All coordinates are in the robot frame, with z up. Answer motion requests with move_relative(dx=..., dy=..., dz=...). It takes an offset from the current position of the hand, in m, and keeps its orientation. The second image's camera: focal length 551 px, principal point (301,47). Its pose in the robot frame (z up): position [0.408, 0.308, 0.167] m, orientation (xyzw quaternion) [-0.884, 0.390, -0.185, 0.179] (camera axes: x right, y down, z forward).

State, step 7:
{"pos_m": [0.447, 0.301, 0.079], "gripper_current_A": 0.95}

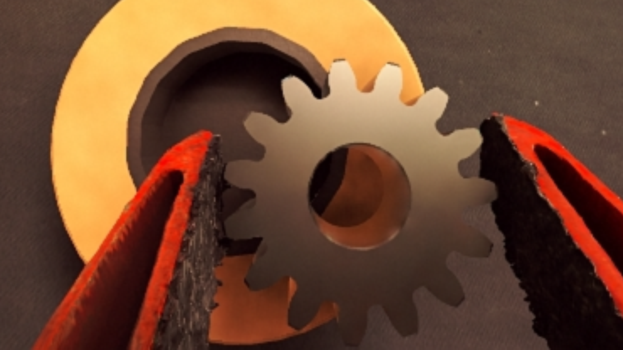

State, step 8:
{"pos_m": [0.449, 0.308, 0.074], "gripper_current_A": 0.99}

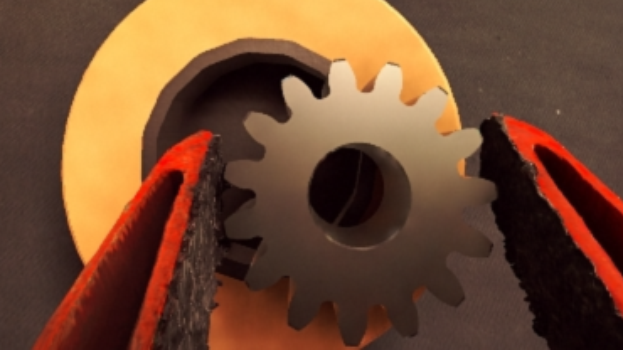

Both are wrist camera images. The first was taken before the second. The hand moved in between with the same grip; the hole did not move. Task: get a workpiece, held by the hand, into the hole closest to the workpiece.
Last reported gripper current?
0.99 A

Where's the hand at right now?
[0.449, 0.308, 0.074]

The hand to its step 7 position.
move_relative(dx=-0.002, dy=-0.007, dz=0.005)
